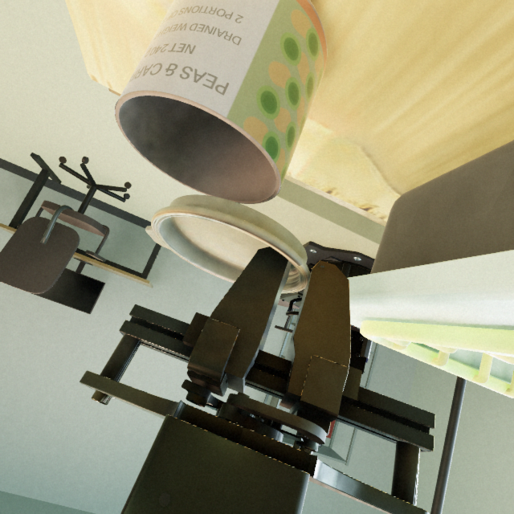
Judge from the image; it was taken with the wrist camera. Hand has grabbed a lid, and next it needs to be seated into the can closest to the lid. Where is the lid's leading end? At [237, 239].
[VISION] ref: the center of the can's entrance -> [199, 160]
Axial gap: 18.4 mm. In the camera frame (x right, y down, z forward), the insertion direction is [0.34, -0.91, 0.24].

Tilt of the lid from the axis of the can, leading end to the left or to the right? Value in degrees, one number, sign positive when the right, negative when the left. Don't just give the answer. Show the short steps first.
Leading end at [237, 239]
10 mm back along its center line: [228, 260]
If it were straight, that would be at [228, 261]
The difference has a component of 0.7 px to the left
At about 2.53 px/mm, that's 0.7 / 2.53 = 0.3 mm
Its rear end leans asin(0.3 / 10) = 2° that way, so its leading end points to the right
=> 2
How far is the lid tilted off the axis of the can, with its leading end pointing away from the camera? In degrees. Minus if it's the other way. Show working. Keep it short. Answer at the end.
Leading end at [237, 239]
10 mm back along its center line: [228, 260]
If it were straight, that would be at [228, 261]
The difference has a component of 0.6 px nearer to the camera
At about 0.55 px/mm, that's 0.6 / 0.55 = 1.1 mm
Its rear end leans asin(1.1 / 10) = 6° that way, so its leading end points further from the camera
=> 6
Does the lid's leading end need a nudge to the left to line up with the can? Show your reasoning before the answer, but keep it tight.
Leading end at [237, 239], can at [199, 160]
Gap along the axis ≈ 18.4 mm
Pushed straight in, it lands at [252, 199]
Its miss has a component of 64.1 px to the right
Scale that way ≈ 2.59 px/mm
Offset = 64.1 / 2.59 = 24.7 mm
=> yes
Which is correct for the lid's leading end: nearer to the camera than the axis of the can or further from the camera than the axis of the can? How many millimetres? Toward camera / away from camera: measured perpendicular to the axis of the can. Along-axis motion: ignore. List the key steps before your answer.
Leading end at [237, 239], can at [199, 160]
Gap along the axis ≈ 18.4 mm
Pushed straight in, it lands at [252, 199]
Its miss has a component of 13.4 px further from the camera
Scale that way ≈ 1.06 px/mm
Offset = 13.4 / 1.06 = 12.6 mm
=> 12.6 mm further
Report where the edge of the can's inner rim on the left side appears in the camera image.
[119, 122]
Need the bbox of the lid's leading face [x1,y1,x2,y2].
[169, 194, 307, 271]
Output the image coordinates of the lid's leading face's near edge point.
[258, 210]
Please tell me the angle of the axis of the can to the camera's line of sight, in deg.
65
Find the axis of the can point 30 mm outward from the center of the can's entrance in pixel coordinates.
[166, 233]
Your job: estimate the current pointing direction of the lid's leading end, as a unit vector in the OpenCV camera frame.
[0.33, -0.87, 0.35]
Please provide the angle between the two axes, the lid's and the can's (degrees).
7
